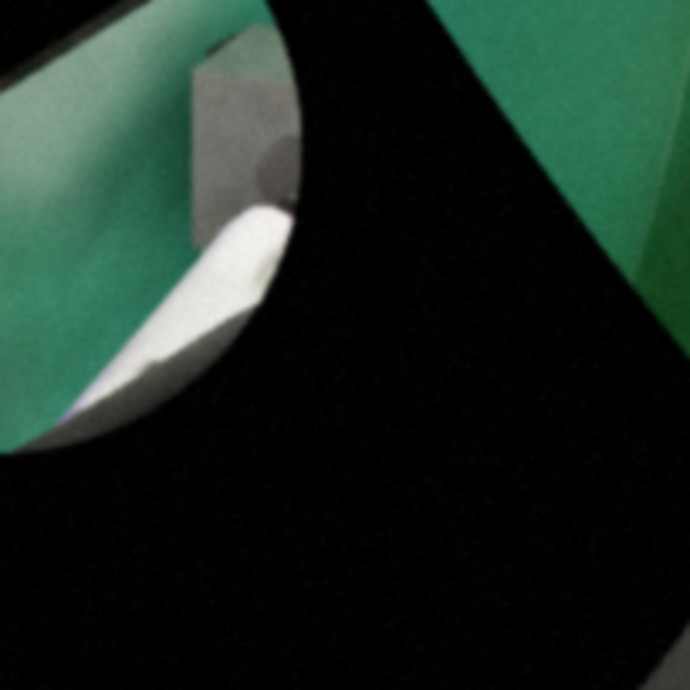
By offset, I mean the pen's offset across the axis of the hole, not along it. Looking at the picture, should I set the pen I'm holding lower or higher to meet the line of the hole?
higher
